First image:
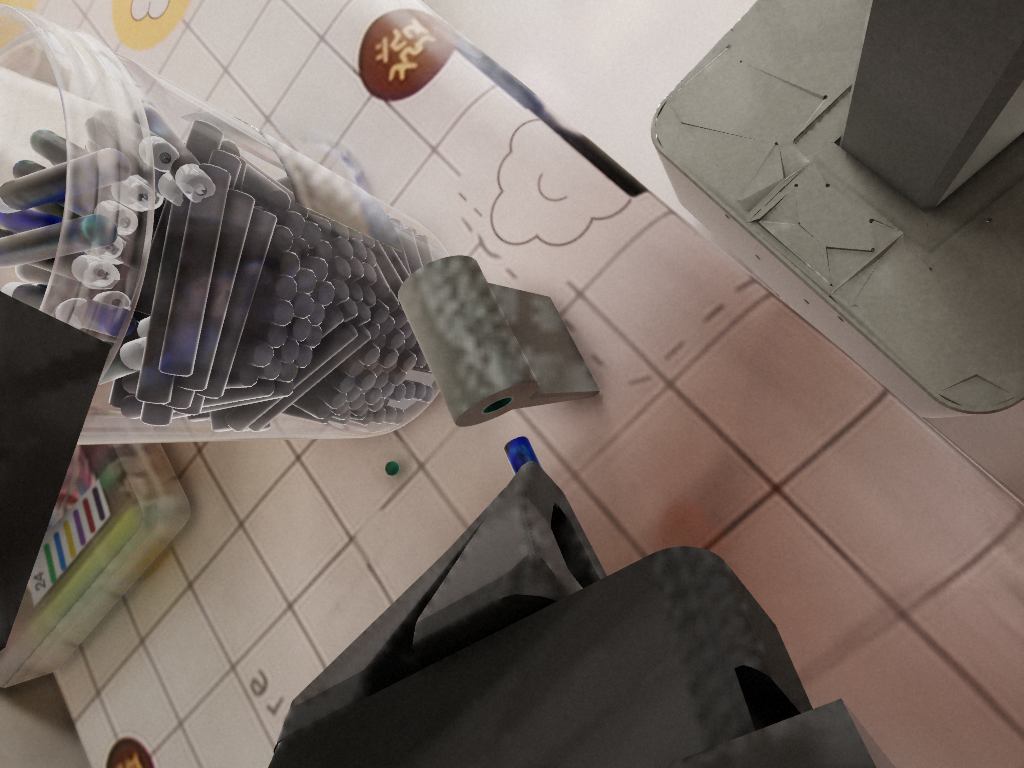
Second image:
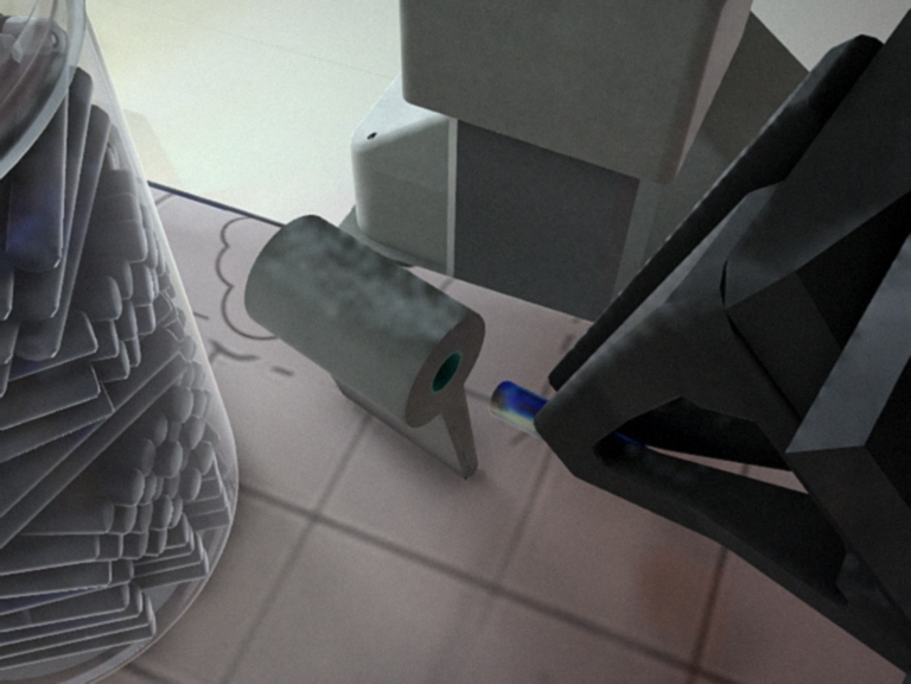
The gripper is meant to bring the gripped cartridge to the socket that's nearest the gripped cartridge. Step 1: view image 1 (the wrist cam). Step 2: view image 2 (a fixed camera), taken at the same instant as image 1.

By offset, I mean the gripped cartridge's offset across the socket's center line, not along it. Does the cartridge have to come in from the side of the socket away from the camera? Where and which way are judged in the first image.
No

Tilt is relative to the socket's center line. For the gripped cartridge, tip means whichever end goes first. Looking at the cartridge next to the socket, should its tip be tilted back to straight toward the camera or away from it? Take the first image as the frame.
Its tip should be tilted back toward the camera.

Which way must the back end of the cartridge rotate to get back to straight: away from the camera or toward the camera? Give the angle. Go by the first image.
Away from the camera, 8.6°
